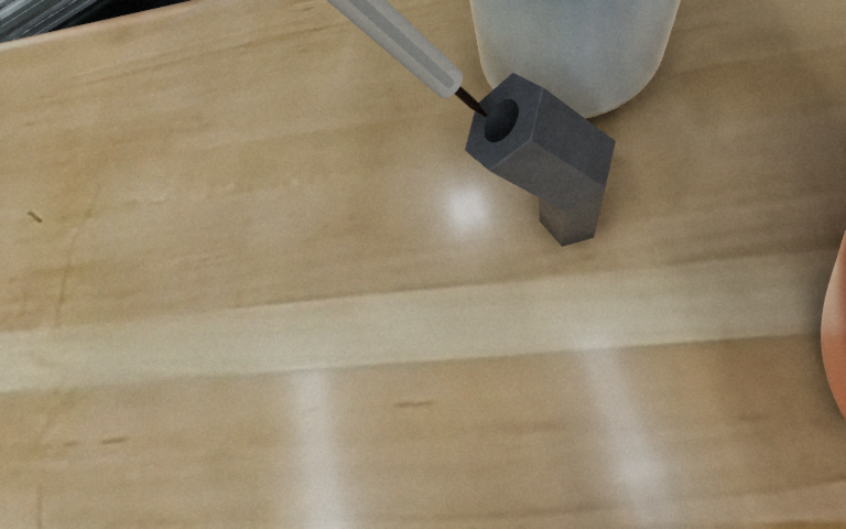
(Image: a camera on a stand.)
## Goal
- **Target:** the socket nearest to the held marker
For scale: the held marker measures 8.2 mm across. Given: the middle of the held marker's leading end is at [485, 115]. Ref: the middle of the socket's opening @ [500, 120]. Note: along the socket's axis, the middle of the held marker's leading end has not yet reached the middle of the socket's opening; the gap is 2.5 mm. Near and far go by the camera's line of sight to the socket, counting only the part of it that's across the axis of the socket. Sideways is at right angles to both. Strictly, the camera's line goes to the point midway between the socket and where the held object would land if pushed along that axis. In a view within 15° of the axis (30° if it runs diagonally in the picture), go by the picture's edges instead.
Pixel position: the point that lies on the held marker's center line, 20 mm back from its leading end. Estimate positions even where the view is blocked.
[440, 74]

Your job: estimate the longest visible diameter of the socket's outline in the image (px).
48 px

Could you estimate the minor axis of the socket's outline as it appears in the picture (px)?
28 px

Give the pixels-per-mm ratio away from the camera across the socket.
2.2

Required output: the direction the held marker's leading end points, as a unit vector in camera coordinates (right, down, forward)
[0.65, 0.31, 0.69]

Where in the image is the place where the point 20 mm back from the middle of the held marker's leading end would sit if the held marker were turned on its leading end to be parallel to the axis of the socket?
[431, 81]

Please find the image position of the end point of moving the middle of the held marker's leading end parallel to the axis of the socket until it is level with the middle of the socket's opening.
[491, 119]

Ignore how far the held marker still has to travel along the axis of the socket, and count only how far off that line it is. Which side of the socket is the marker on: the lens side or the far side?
the far side

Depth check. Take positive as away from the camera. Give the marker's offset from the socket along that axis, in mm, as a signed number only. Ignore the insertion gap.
+4

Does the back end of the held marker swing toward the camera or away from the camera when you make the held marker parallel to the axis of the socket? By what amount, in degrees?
Away, 5°

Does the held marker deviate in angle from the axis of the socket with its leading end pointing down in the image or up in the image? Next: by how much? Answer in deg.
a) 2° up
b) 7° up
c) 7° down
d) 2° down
c

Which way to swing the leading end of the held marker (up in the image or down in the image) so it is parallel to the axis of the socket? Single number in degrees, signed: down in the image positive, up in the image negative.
-7

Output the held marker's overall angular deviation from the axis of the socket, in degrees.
9°
